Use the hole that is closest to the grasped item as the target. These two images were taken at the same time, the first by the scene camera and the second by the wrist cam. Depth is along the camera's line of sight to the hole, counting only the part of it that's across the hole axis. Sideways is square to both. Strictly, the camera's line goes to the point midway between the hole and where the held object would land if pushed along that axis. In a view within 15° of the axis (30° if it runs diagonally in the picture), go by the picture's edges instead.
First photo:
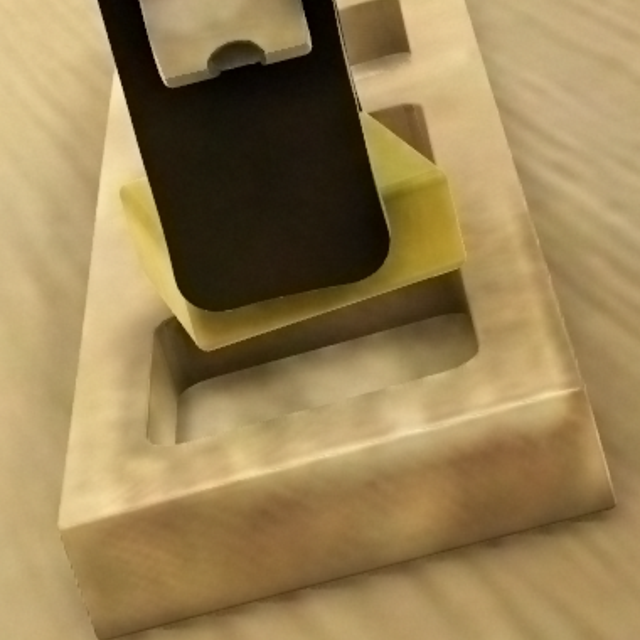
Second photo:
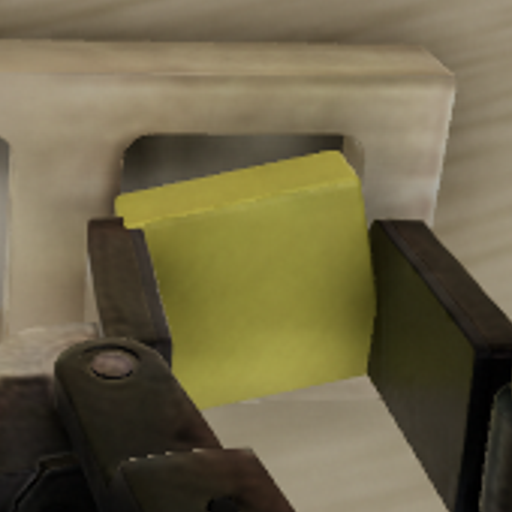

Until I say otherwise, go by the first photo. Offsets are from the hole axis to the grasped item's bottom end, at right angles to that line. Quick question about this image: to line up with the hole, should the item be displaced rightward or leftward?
It should be displaced leftward.
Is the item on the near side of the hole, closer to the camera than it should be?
No
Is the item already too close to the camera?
No
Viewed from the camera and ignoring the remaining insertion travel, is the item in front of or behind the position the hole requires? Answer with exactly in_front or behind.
behind
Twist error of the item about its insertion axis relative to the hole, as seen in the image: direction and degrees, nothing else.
counterclockwise 14°
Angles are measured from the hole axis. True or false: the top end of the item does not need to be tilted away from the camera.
True
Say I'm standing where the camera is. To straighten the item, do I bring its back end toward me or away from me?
Toward
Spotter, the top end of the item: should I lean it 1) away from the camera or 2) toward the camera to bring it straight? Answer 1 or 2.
2
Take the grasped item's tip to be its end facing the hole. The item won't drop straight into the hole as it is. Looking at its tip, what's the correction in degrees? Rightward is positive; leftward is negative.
+2°
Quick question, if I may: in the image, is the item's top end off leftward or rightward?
It is off 2° rightward.
